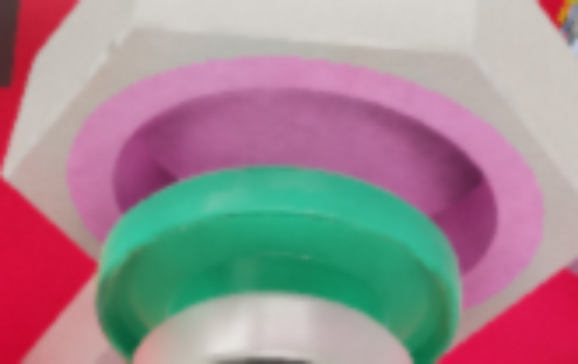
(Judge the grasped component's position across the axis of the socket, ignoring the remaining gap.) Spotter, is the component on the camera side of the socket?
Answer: No
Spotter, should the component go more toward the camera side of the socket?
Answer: Yes
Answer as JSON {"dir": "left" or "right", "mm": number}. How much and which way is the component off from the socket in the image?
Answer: {"dir": "left", "mm": 1.8}
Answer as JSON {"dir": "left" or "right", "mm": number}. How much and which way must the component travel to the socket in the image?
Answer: {"dir": "right", "mm": 1.8}
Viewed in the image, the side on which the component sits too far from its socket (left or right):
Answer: Left
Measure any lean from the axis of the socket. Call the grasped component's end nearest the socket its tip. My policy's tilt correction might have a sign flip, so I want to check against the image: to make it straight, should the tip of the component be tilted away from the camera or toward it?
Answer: The tip should be tilted toward the camera.
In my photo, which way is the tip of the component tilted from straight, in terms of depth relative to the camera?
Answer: Away from the camera
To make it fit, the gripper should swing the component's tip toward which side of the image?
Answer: Right
